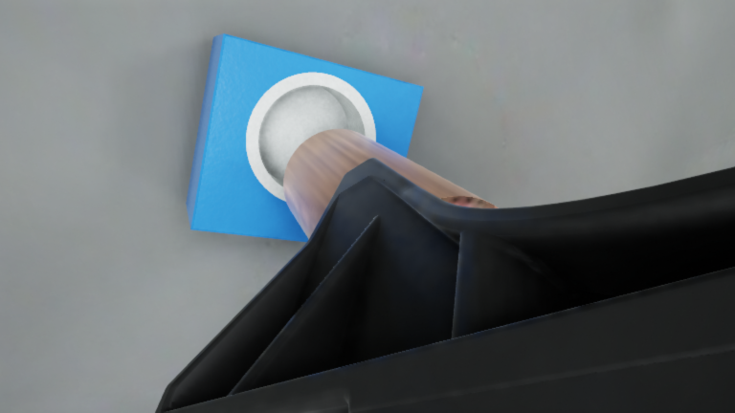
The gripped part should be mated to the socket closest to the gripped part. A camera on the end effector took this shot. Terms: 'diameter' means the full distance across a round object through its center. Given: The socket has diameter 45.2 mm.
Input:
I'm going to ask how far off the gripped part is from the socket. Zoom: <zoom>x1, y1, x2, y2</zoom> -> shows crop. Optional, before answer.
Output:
<zoom>220, 20, 500, 300</zoom>
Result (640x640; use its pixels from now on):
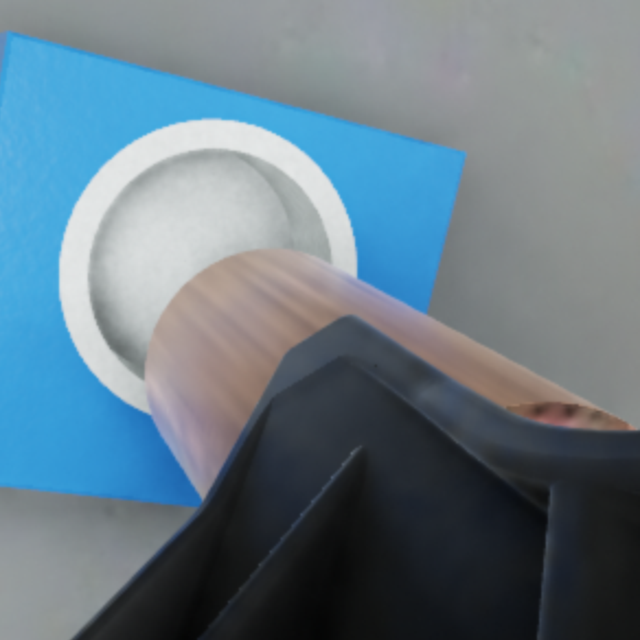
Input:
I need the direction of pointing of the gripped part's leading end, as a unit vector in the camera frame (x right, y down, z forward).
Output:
[-0.33, -0.30, 0.89]
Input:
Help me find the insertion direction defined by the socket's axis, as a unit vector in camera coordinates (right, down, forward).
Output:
[-0.37, -0.27, 0.89]
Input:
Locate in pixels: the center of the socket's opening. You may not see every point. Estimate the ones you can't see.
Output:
(215, 277)
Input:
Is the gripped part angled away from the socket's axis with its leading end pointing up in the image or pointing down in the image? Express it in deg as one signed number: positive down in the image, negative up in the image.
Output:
-2
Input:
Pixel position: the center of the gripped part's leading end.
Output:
(266, 370)
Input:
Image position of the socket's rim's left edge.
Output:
(88, 285)
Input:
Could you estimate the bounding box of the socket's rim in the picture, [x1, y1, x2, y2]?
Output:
[87, 148, 332, 399]
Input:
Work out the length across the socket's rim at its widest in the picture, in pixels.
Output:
252
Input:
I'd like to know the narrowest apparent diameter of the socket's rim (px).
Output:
242
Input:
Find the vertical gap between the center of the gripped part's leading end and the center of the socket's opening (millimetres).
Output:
8.0
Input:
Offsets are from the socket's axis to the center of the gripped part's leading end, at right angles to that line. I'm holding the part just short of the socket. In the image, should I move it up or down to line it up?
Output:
up
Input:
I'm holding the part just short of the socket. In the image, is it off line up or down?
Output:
down
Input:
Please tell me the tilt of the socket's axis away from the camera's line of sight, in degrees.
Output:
18
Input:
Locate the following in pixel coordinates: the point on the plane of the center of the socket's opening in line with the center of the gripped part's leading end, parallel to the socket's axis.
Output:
(253, 360)
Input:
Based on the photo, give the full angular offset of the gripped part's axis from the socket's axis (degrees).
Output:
3
